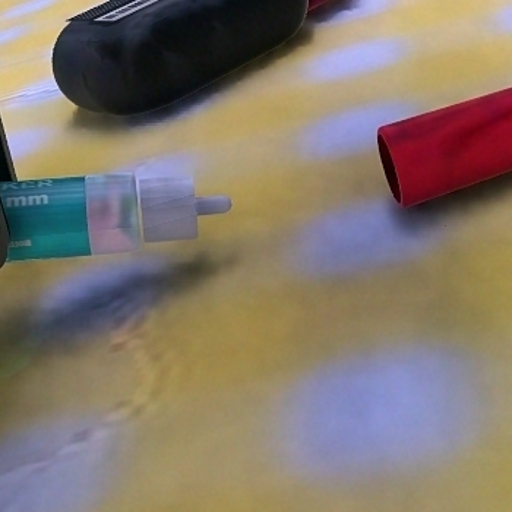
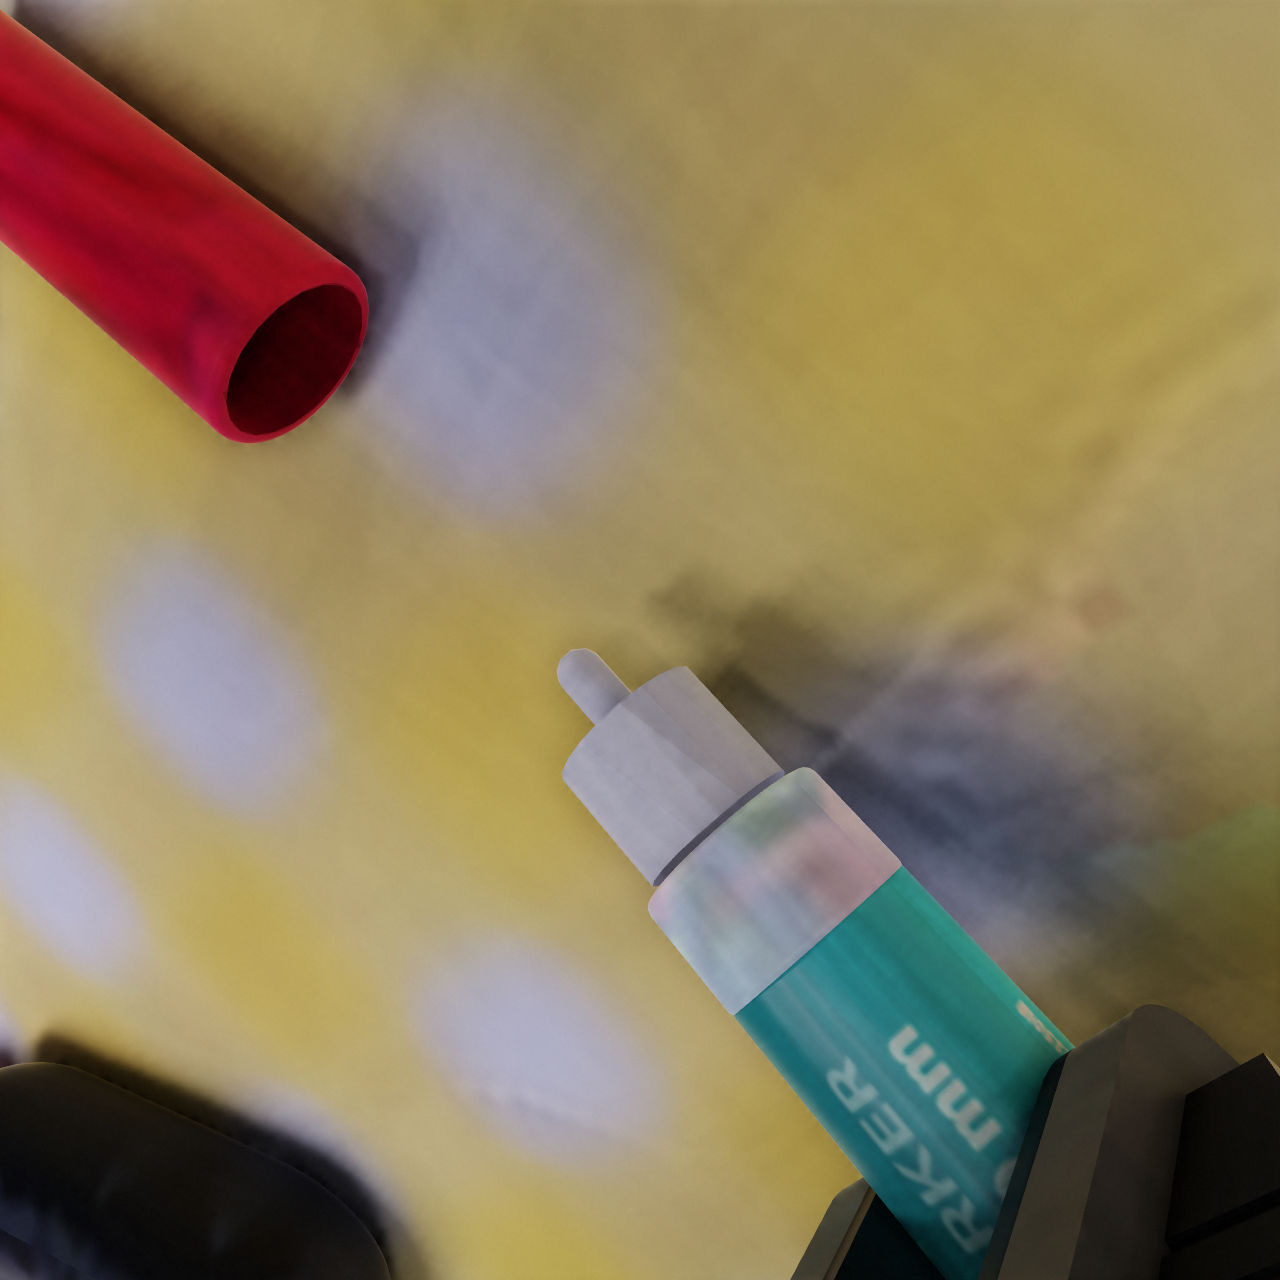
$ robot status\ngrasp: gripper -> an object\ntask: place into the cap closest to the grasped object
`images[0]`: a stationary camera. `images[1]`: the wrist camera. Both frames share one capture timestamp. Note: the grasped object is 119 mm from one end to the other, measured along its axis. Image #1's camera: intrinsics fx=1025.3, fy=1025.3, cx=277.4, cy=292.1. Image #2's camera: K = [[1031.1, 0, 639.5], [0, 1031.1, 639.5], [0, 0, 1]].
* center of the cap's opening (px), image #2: (296, 361)
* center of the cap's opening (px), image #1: (389, 168)
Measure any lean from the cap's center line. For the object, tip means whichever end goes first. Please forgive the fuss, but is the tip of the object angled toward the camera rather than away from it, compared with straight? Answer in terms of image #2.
No
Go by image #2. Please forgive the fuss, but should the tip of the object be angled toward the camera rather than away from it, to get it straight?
Yes
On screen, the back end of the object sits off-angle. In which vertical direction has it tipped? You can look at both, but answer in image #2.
Down
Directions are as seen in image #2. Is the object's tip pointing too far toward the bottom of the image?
No
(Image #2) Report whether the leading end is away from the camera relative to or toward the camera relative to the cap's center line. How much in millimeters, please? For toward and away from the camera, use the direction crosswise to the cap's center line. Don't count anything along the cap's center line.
away, 1.8 mm
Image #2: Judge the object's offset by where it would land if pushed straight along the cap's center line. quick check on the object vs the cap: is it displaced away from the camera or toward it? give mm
away from the camera, 1.8 mm
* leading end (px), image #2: (566, 655)
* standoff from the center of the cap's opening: 30.6 mm
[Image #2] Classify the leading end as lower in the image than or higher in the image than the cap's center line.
lower
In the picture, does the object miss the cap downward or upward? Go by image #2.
It misses downward in the picture.
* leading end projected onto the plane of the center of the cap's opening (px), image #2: (268, 413)
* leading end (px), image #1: (232, 203)
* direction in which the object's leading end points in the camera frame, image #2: [-0.65, -0.70, 0.30]
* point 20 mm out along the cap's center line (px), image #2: (492, 519)
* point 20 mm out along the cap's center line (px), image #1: (290, 200)
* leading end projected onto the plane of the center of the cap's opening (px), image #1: (382, 154)
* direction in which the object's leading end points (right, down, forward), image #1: [0.99, -0.09, 0.12]
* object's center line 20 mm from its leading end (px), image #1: (128, 212)
